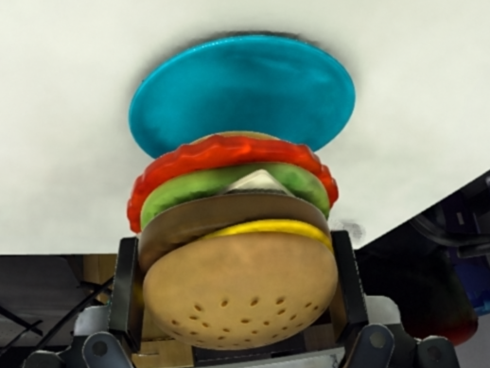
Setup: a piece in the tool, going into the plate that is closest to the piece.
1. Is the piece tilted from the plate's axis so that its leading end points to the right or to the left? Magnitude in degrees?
Left, 1°

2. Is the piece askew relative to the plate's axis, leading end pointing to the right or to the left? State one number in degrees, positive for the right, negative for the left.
-1

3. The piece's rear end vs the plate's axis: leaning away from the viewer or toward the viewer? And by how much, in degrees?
Toward, 10°
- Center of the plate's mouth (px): [243, 120]
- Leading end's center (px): [229, 182]
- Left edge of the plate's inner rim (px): [137, 139]
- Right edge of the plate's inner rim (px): [347, 107]
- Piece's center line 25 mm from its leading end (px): [237, 235]
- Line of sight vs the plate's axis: 54°
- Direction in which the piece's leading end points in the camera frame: [-0.12, -0.87, 0.48]
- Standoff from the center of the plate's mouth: 29.7 mm
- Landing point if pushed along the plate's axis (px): [221, 123]
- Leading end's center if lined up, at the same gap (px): [253, 179]
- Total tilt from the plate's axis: 10°
